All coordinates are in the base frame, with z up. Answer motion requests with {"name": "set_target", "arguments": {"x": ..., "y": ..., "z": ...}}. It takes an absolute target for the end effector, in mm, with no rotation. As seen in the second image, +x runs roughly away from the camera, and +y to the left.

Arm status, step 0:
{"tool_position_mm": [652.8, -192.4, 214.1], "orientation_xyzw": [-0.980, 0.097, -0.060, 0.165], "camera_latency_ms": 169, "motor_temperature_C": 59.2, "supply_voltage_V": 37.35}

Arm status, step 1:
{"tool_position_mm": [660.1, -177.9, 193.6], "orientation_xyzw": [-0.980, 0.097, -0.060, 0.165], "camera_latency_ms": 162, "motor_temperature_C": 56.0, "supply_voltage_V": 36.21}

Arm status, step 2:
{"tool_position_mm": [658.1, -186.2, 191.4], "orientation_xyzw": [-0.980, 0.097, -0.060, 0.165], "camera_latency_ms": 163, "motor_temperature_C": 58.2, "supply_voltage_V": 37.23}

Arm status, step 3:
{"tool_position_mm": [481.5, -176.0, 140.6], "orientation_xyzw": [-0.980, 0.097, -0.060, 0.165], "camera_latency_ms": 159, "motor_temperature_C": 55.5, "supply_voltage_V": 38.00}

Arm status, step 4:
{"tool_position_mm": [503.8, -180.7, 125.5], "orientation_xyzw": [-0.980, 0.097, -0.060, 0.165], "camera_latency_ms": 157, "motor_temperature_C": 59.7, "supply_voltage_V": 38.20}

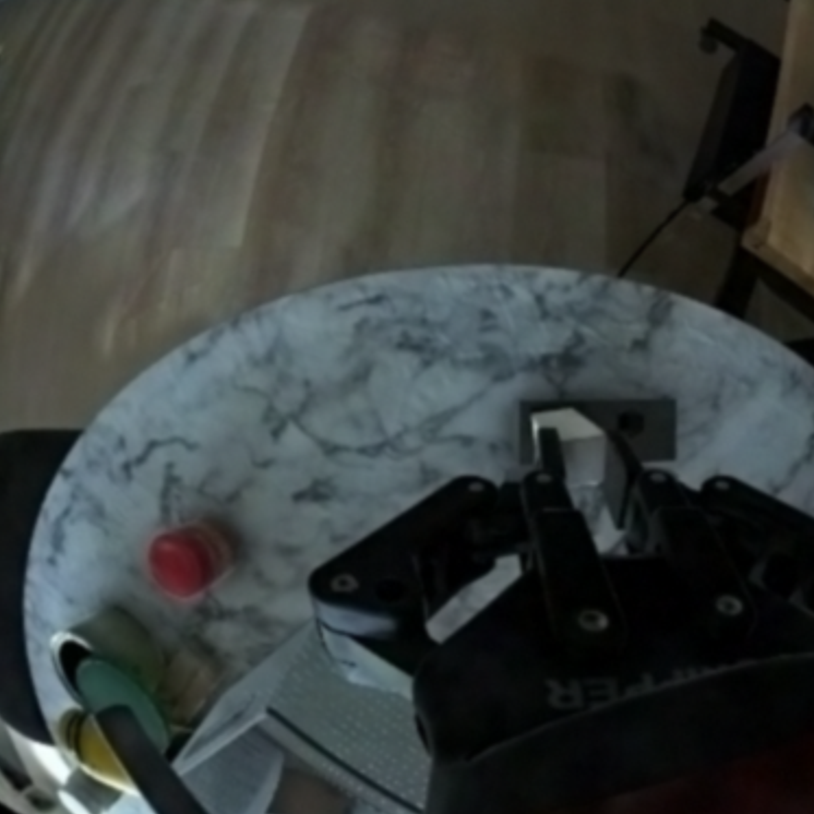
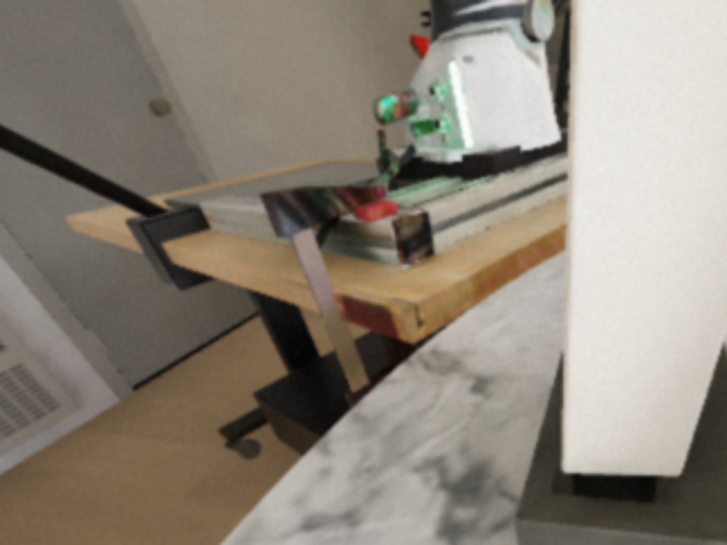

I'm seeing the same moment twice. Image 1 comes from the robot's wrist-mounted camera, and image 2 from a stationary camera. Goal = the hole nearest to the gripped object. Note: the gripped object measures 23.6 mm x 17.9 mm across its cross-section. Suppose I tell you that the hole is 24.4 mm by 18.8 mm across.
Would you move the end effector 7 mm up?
{"name": "set_target", "arguments": {"x": 503.8, "y": -180.7, "z": 132.5}}
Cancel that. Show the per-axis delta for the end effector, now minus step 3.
[22.3, -4.7, -15.1]
